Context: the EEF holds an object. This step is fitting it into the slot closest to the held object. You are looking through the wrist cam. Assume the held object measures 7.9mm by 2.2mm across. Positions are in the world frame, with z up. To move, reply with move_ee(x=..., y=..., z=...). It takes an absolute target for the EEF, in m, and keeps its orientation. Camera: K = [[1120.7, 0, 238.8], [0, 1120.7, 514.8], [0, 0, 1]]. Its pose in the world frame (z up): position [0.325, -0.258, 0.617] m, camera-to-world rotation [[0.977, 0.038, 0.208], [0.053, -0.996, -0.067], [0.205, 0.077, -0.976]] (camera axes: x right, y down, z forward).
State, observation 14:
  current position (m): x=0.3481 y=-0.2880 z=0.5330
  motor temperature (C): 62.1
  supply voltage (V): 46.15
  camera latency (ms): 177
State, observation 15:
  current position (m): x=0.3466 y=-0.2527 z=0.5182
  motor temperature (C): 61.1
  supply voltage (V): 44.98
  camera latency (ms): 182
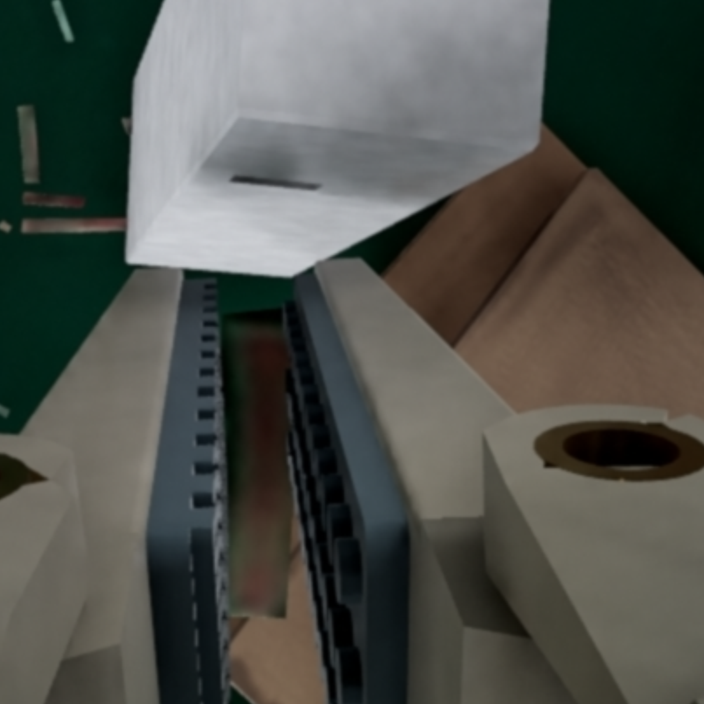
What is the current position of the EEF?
x=0.3466 y=-0.2527 z=0.5182
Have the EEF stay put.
move_ee(x=0.3466, y=-0.2527, z=0.5182)
